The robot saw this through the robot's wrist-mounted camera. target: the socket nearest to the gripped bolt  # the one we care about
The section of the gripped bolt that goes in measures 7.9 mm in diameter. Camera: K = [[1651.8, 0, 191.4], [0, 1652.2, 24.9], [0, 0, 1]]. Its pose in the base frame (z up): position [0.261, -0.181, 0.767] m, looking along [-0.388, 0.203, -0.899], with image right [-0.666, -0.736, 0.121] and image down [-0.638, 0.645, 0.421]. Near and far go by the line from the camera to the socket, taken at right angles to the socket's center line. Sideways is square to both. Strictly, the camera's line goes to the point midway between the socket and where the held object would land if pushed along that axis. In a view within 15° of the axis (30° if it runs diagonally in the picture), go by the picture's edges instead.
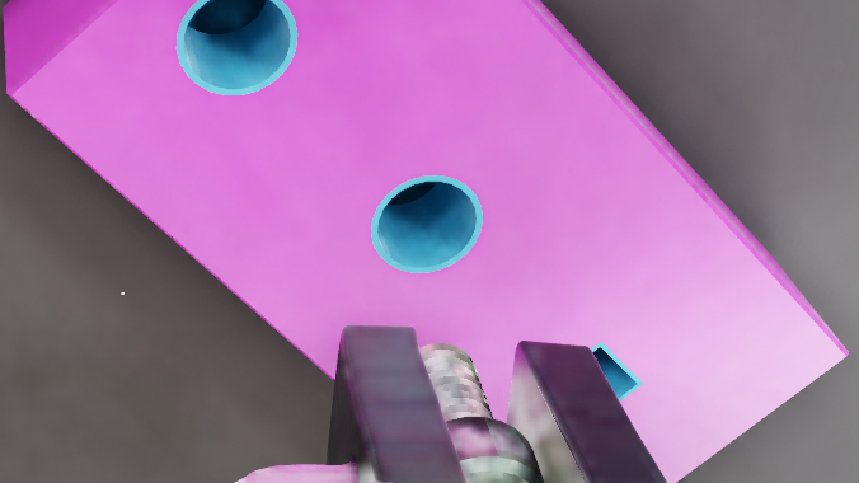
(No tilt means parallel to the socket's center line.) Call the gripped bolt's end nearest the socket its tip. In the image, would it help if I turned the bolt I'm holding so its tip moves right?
No
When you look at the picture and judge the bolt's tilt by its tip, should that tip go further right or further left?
The tip should go further left.
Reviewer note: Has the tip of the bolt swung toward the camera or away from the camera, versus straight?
The tip has swung 6° away from the camera.
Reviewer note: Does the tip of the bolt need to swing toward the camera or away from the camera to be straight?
The tip needs to swing 6° toward the camera.
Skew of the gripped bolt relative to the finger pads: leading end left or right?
Left
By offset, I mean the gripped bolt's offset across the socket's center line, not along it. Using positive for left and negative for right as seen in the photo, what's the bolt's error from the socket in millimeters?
+5.6 mm
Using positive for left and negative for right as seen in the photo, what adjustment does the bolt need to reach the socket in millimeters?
-5.6 mm
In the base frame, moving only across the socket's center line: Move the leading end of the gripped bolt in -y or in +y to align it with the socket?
-y
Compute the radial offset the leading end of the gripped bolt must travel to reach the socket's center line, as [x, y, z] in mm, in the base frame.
[-2.1, -5.2, 0.0]
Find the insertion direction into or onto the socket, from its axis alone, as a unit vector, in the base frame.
[0.00, 0.00, -1.00]
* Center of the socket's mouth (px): (427, 225)
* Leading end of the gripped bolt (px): (437, 376)
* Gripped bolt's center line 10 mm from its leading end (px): (455, 434)
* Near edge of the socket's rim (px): (410, 185)
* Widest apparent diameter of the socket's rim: 102 px
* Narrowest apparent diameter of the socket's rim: 83 px
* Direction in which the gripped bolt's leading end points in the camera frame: [-0.04, -0.36, 0.93]
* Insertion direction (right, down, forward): [-0.12, -0.42, 0.90]
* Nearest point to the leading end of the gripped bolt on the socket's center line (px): (489, 357)
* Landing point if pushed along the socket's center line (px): (381, 242)
